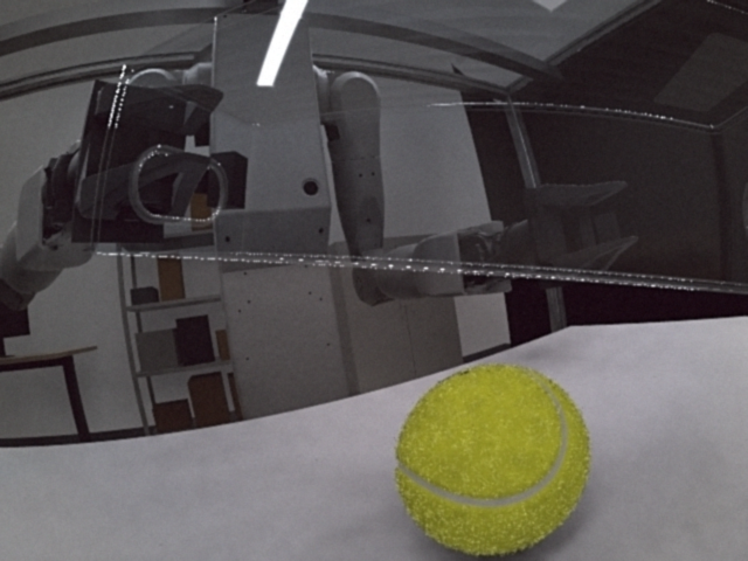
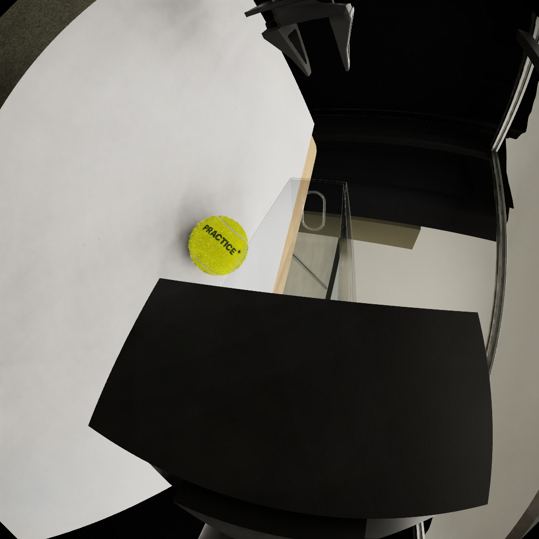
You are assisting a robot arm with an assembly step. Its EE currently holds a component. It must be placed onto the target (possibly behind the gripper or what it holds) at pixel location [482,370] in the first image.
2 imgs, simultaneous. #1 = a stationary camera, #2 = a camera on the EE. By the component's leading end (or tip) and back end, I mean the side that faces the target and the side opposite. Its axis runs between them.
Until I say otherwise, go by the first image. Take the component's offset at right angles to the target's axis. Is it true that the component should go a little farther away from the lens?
Yes

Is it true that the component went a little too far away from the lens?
No

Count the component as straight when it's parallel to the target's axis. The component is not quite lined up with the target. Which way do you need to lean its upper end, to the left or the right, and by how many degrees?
To the left, 13°

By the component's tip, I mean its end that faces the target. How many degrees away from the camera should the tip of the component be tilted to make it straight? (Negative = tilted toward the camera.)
-4°

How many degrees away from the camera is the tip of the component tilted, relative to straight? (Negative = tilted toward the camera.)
4°
